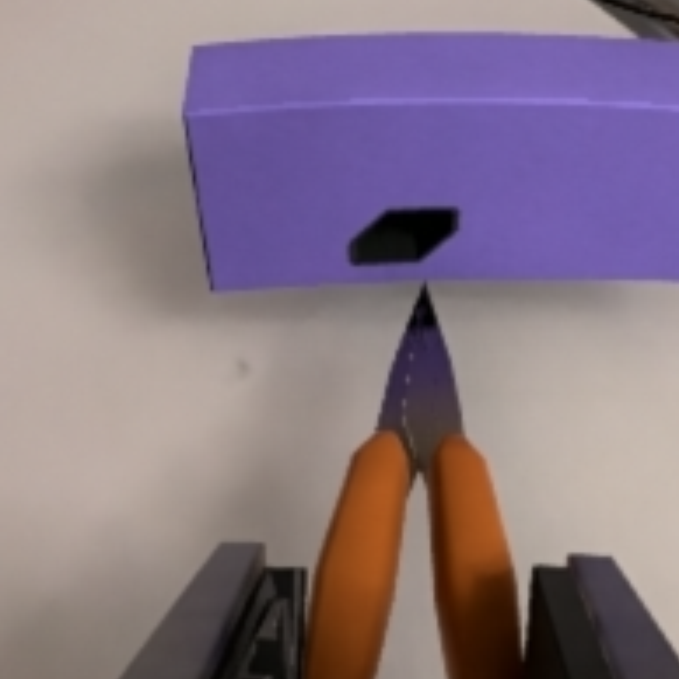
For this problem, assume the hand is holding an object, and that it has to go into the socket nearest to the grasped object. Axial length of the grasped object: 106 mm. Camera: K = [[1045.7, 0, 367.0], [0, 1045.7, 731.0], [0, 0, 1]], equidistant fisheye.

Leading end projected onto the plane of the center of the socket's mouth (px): (421, 274)
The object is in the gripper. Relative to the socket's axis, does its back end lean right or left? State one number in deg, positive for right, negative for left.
-5.9
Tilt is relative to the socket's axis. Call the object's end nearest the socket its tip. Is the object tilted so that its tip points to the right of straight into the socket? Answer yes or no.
yes
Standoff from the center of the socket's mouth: 1.7 mm
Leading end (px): (423, 283)
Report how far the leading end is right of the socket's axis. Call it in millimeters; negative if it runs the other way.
1.5
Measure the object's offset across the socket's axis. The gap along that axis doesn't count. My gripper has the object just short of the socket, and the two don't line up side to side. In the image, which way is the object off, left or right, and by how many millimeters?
Right, 1.5 mm
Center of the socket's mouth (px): (403, 236)
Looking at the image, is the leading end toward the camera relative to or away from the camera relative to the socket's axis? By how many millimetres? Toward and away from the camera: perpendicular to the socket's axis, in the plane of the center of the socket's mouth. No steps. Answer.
6.0 mm away
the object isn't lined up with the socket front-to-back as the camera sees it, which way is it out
back, away from the camera
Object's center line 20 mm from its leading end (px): (420, 406)
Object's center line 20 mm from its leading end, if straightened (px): (440, 406)
